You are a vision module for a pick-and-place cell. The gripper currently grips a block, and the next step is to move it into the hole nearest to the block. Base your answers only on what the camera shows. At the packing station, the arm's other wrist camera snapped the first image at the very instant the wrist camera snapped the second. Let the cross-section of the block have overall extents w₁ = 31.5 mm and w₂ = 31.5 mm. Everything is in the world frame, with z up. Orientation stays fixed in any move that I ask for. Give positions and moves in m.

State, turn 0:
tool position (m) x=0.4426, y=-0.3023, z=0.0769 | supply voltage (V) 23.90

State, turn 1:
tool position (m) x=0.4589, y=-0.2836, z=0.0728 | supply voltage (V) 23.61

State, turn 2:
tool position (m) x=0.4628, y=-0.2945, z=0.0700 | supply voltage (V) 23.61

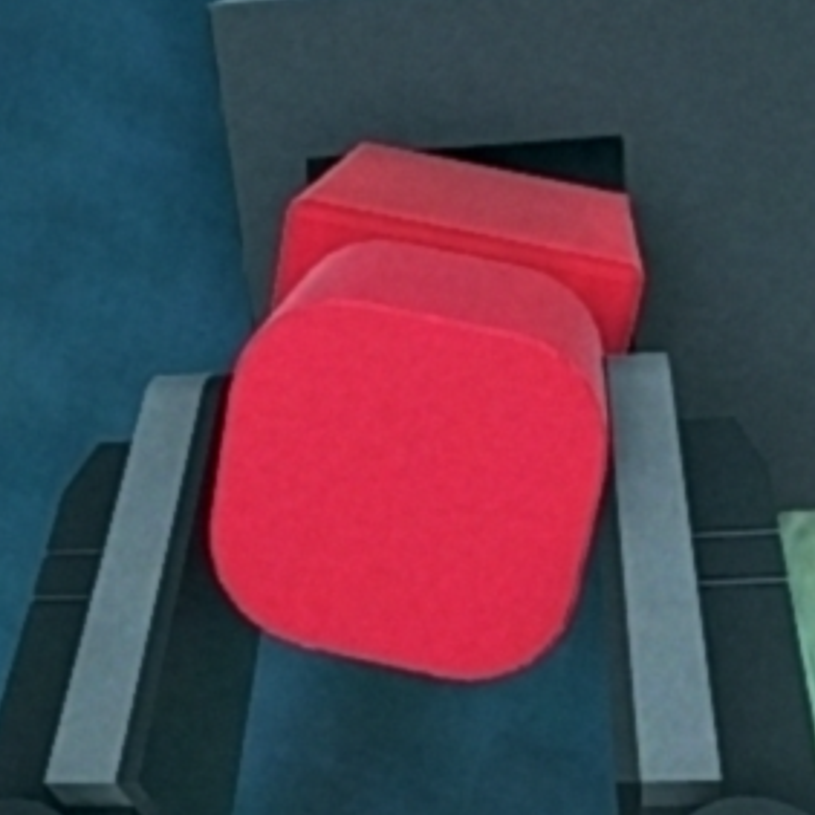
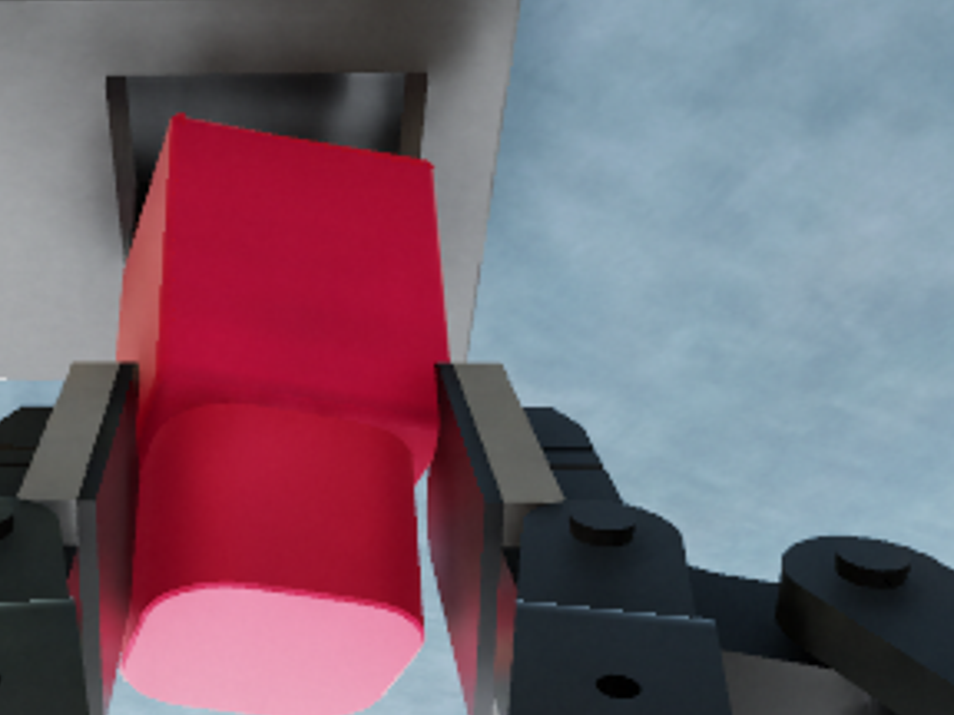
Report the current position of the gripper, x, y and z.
x=0.4628, y=-0.2945, z=0.0700

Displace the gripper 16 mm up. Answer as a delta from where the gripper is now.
x=0.0000, y=0.0000, z=0.0160

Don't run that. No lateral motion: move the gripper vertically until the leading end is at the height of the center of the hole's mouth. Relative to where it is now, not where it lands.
x=0.0000, y=0.0000, z=-0.0040

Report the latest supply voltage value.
23.61 V
